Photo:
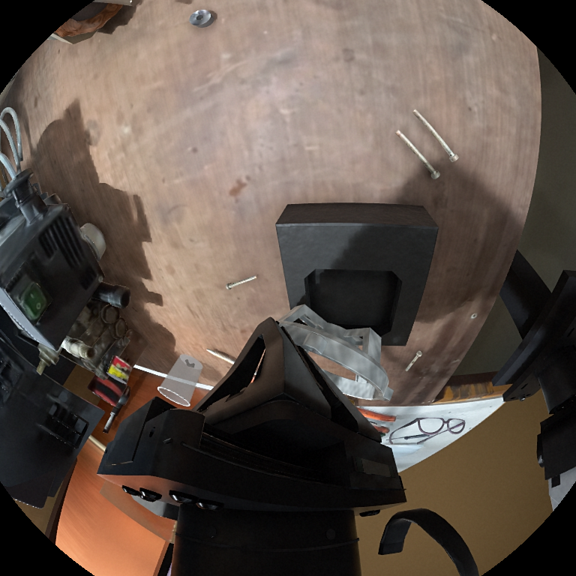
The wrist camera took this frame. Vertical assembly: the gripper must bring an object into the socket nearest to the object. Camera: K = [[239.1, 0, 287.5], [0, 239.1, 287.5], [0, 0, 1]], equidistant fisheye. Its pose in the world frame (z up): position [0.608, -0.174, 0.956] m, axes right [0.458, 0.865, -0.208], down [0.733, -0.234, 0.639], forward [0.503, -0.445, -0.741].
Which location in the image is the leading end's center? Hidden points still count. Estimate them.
(337, 335)
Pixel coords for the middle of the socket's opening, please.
(351, 307)
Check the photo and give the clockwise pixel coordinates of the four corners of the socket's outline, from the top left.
(302, 268), (404, 271), (389, 337), (310, 333)
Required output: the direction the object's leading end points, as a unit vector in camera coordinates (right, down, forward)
[0.48, -0.77, 0.43]
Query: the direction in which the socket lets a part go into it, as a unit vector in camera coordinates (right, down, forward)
[0.21, -0.64, 0.74]
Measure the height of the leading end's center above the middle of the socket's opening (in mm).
25 mm
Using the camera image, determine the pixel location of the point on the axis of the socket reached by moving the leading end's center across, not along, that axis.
(351, 332)
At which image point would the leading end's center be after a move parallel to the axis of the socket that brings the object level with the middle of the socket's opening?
(339, 310)
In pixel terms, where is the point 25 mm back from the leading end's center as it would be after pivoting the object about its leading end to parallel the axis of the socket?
(334, 366)
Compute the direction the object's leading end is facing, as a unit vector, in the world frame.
[-0.13, 0.40, -0.91]
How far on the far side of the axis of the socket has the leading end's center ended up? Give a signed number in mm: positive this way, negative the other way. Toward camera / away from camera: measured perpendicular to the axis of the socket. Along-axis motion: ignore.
3
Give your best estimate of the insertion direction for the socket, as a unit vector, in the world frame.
[0.00, 0.00, -1.00]
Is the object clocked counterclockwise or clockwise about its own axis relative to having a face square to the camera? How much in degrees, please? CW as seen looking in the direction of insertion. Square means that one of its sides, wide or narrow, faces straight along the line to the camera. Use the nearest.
Counterclockwise, 11°
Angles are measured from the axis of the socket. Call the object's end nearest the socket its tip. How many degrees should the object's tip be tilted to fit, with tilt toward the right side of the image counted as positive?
-19°
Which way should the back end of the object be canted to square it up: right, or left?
It should be canted right.
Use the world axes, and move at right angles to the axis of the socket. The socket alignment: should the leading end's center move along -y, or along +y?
+y
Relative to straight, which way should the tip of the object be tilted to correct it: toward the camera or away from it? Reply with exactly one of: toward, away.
away
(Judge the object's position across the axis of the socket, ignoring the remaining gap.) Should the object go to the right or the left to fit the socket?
It should go to the right.
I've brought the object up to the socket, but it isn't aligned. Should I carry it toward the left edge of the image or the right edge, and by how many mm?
The right edge, 9 mm
